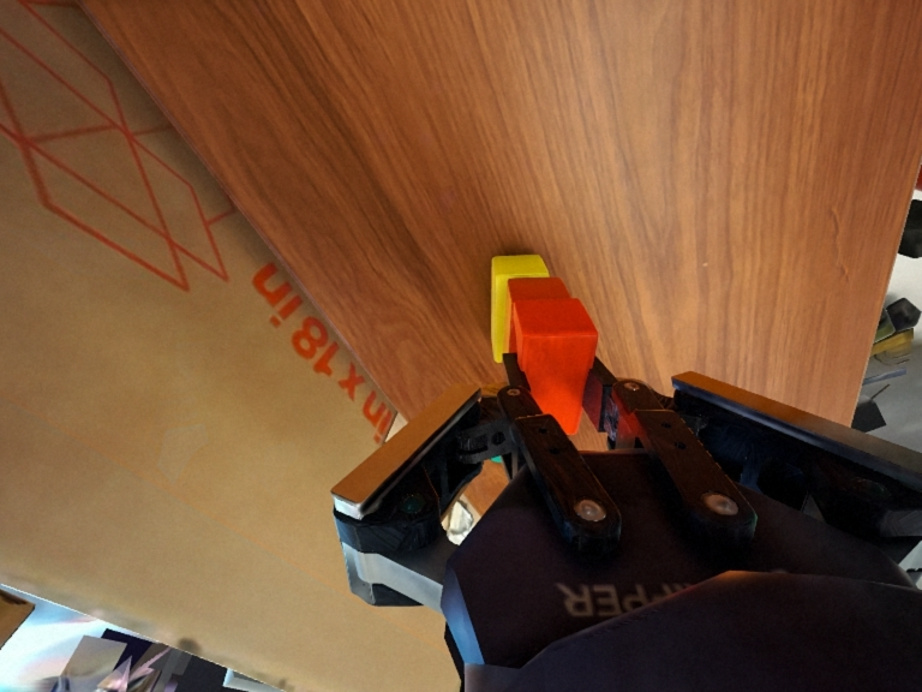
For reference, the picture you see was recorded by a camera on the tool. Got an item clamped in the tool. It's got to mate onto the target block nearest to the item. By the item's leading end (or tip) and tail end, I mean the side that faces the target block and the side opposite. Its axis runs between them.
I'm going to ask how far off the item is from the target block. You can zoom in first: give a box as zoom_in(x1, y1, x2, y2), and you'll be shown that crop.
zoom_in(480, 260, 700, 480)
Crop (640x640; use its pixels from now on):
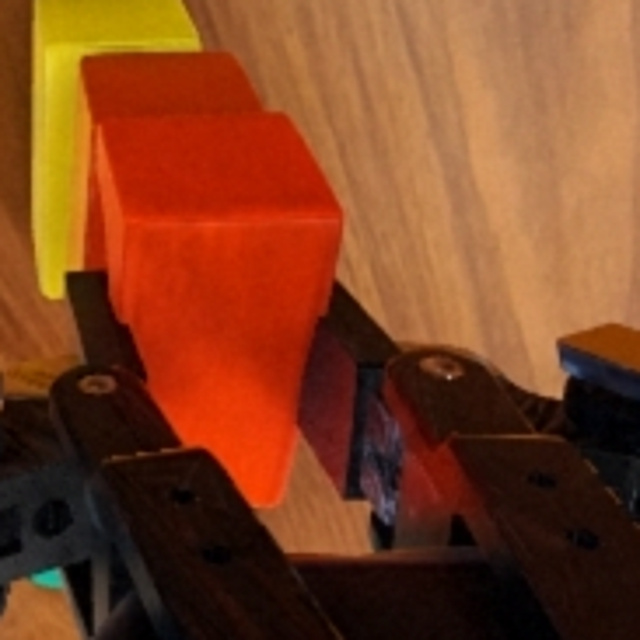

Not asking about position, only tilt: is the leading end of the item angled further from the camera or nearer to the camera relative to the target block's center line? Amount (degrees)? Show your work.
If it were straight, the item would be seen about 38° from end-on
It's seen about 39° from end-on
Its tail end leans 39 - 38 = 1° further from the camera, so its leading end points nearer to the camera
So: Nearer, 1°

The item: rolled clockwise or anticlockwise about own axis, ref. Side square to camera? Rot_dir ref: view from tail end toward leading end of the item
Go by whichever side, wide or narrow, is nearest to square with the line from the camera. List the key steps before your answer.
Across its leading end, its midline runs from (90, 268) to (262, 261)
Square to the camera, that would run from (93, 287) to (261, 240)
So it's rolled about 17° clockwise
So: Clockwise

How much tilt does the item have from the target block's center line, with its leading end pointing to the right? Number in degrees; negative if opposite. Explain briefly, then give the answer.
Leading end at (176, 264)
20 mm back along its center line: (199, 341)
If it were straight, that would be at (199, 340)
The difference has a component of 0.1 px to the left
At about 6.59 px/mm, that's 0.1 / 6.59 = 0.0 mm
Its tail end leans asin(0.0 / 20) = 0° that way
So: 0

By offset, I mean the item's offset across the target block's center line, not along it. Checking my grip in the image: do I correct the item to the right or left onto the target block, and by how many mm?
Left, 2.3 mm

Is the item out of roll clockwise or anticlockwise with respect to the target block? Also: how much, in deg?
Anticlockwise, 1°

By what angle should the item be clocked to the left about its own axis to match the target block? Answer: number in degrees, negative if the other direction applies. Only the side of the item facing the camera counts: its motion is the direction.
-1

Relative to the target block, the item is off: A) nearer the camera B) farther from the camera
A

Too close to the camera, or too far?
Too close.

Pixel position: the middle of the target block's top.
(164, 270)

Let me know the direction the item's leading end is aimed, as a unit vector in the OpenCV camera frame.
[0.00, -0.59, 0.81]

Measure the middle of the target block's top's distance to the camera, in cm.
18.4 cm

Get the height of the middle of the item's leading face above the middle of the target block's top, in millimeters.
3.6 mm

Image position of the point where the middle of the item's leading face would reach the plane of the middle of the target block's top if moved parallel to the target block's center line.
(172, 252)

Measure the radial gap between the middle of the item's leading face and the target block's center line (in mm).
4.0 mm
